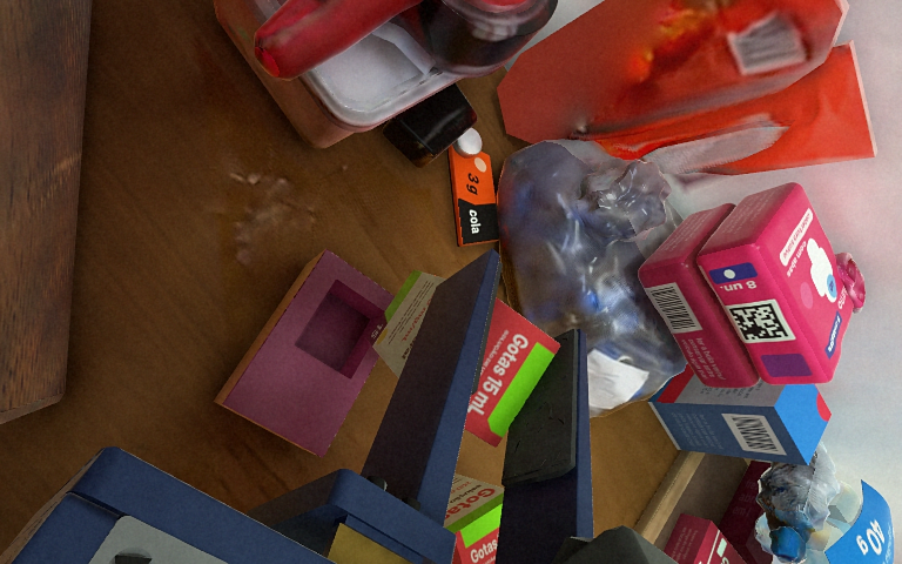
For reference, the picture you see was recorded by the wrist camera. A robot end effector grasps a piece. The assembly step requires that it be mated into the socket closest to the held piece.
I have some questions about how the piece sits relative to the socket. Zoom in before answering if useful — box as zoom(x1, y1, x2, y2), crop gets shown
zoom(230, 110, 620, 500)
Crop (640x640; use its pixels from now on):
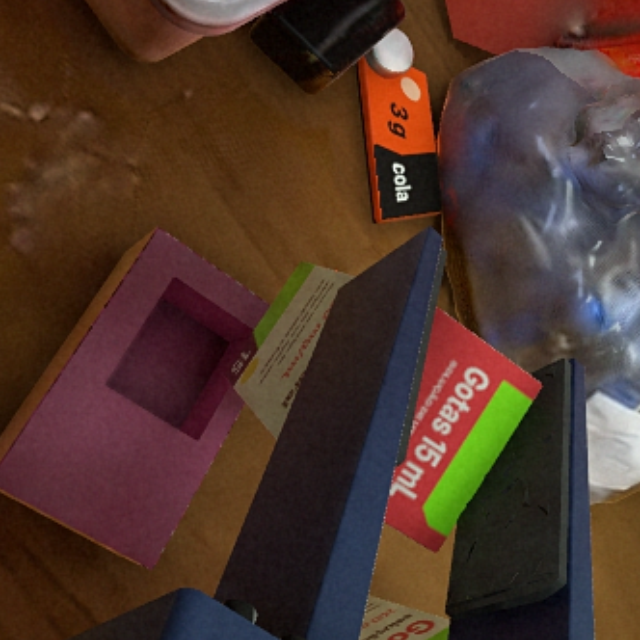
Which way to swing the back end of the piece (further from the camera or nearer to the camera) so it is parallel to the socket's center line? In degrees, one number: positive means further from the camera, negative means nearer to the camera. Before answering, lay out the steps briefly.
Leading end at (308, 348)
50 mm back along its center line: (364, 385)
If it were straight, that would be at (400, 326)
The difference has a component of 43.1 px nearer to the camera
At about 3.65 px/mm, that's 43.1 / 3.65 = 11.8 mm
Its back end leans asin(11.8 / 50) = 14° that way, so its leading end points further from the camera
So: 14
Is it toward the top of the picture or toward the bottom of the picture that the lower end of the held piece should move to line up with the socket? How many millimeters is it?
6.4 mm up
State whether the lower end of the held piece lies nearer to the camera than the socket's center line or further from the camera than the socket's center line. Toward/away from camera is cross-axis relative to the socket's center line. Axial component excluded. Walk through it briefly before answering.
Leading end at (308, 348), socket at (186, 358)
Gap along the axis ≈ 37.6 mm
Pushed straight in, it lands at (258, 359)
Its miss has a component of 69.5 px further from the camera
Scale that way ≈ 2.98 px/mm
Offset = 69.5 / 2.98 = 23.3 mm
So: Further
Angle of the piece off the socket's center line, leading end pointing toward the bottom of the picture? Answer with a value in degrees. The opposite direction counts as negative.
-13
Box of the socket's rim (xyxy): [104, 275, 259, 441]
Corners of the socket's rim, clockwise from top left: (174, 275), (259, 333), (198, 441), (104, 384)
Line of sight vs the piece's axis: 18°
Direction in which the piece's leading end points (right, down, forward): [-0.32, -0.10, 0.94]
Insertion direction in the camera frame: [-0.49, 0.17, 0.85]
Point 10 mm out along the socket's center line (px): (196, 354)
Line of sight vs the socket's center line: 18°
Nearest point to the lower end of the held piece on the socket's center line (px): (228, 345)
